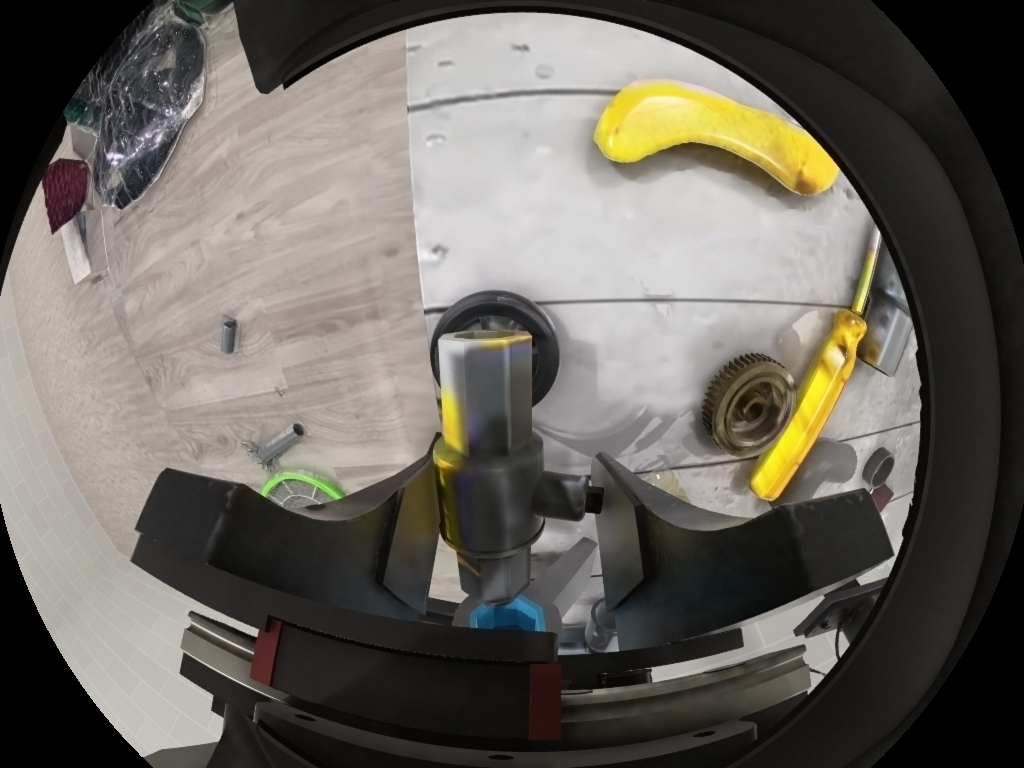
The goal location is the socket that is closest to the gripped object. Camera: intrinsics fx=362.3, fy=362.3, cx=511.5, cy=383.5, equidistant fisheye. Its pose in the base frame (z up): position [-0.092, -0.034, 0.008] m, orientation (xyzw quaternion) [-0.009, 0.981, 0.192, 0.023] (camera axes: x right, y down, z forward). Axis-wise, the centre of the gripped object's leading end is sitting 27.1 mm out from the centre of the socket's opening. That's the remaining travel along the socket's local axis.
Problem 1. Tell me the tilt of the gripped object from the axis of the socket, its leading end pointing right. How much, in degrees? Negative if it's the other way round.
1
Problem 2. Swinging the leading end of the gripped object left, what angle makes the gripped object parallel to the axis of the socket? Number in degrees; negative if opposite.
1
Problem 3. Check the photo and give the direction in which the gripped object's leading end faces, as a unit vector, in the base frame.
[-0.03, 0.99, 0.15]
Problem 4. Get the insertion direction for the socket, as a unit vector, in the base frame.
[0.00, 1.00, 0.00]
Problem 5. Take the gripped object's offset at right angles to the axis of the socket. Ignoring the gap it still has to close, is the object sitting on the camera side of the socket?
No
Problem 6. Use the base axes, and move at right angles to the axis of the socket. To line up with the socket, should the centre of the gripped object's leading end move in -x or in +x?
-x
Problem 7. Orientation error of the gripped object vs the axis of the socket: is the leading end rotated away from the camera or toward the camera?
toward
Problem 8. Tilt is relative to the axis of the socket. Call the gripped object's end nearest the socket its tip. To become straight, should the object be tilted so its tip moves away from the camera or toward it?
It should be tilted so its tip moves away from the camera.
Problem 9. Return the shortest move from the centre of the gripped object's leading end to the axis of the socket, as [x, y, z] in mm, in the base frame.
[-5.3, 0.0, 2.8]
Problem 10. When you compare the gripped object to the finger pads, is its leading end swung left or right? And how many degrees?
1 degree right
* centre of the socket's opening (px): (507, 624)
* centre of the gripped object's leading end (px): (496, 590)
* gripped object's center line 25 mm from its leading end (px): (493, 549)
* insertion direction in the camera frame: [-0.01, 0.93, 0.38]
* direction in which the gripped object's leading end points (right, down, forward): [0.01, 0.97, 0.23]
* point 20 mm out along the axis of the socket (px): (507, 603)
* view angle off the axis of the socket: 30 degrees
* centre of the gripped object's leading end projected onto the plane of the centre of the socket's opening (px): (497, 619)
